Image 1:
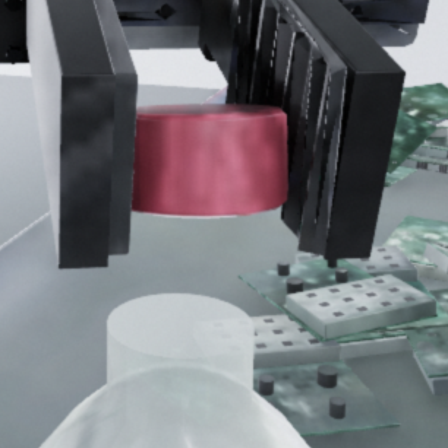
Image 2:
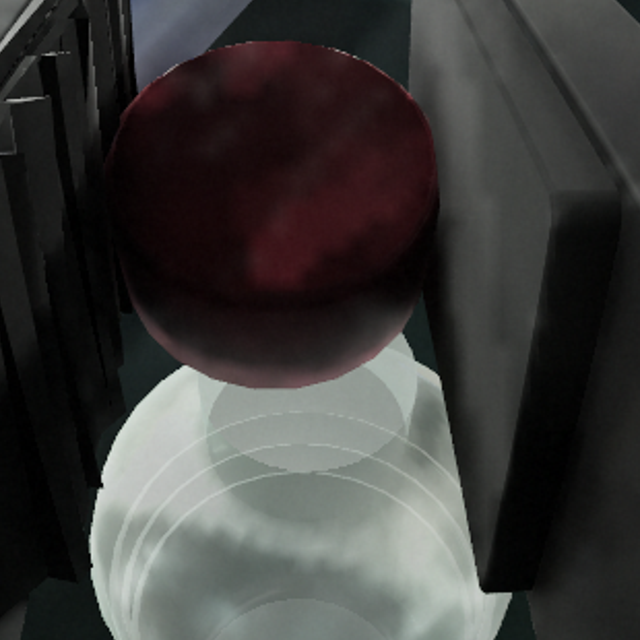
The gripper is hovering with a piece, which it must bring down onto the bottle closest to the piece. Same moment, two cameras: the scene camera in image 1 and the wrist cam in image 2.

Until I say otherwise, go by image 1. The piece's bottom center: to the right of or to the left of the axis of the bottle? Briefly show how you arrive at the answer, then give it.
Bottom at (200, 203), bottle at (180, 323)
Gap along the axis ≈ 18.4 mm
Pushed straight on, it lands at (198, 320)
Its miss has a component of 18.0 px to the right
Scale that way ≈ 6.69 px/mm
Offset = 18.0 / 6.69 = 2.7 mm
Answer: right

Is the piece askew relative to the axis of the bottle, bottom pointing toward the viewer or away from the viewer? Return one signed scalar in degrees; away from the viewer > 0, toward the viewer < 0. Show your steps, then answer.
Bottom at (200, 203)
10 mm back along its center line: (199, 135)
If it were straight, that would be at (201, 137)
The difference has a component of 2.2 px away from the viewer
At about 1.57 px/mm, that's 2.2 / 1.57 = 1.4 mm
Its rear end leans asin(1.4 / 10) = 8° that way, so its bottom points toward the viewer
Answer: -8

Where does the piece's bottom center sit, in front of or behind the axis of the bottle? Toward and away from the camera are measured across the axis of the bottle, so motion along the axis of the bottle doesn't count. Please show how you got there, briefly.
Image 1: bottom at (200, 203), bottle at (180, 323)
Image 2: bottom at (275, 257), bottle at (307, 373)
Let g be the gap along the axis, d the offset away from image 1's camera, and s the offset to the right in image 1
s ≈ 2.7 mm
In image 1 it looks 17.1 mm out along the axis: 0.9 g + 0.43 d = 17.1
In image 2 it looks 9.7 mm out along the axis: 0.55 g - 0.82 d + 0.15 s = 9.7
Solving: g = 18.5 mm, d = 1.1 mm
Answer: behind

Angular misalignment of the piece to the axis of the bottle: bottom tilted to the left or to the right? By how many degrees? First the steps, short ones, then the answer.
Bottom at (200, 203)
10 mm back along its center line: (199, 135)
If it were straight, that would be at (201, 137)
The difference has a component of 2.3 px to the left
At about 6.89 px/mm, that's 2.3 / 6.89 = 0.3 mm
Its rear end leans asin(0.3 / 10) = 2° that way, so its bottom points to the right
Answer: right, 2°

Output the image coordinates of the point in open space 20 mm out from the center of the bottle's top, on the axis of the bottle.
(182, 194)

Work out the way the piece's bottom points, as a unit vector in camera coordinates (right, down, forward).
[0.02, 1.00, 0.03]

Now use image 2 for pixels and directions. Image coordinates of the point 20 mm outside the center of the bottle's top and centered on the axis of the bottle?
(309, 240)

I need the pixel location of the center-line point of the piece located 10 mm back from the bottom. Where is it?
(273, 187)

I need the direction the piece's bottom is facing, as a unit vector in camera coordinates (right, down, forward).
[0.00, 0.54, 0.84]

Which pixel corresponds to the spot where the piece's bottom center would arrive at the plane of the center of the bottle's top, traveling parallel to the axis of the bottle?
(279, 377)

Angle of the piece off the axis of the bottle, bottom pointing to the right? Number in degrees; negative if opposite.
0
